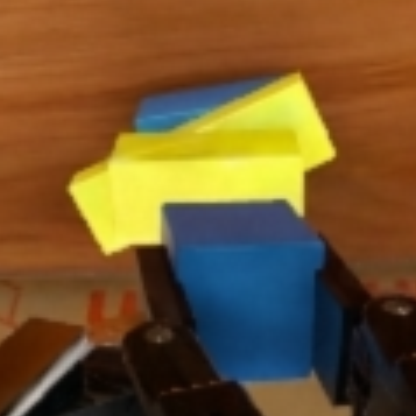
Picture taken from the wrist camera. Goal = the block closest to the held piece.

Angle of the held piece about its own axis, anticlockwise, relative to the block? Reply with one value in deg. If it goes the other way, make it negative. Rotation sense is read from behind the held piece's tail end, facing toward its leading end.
-4
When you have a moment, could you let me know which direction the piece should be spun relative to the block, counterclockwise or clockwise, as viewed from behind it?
Counterclockwise
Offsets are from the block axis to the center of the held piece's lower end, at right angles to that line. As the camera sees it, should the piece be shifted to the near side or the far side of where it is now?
the far side
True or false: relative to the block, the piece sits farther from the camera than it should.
False
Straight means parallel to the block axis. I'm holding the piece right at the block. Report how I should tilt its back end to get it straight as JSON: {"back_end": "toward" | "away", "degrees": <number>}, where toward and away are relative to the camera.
{"back_end": "away", "degrees": 6}
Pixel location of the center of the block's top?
x=206, y=202
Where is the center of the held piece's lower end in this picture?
x=222, y=263
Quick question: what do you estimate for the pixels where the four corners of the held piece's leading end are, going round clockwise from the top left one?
x=160, y=201, x=287, y=198, x=278, y=319, x=157, y=324
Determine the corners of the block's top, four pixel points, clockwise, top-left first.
x=106, y=162, x=304, y=156, x=302, y=242, x=113, y=245
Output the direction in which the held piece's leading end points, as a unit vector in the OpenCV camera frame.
[0.03, -0.24, 0.97]
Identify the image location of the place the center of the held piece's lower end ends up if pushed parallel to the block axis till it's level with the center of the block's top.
x=224, y=161
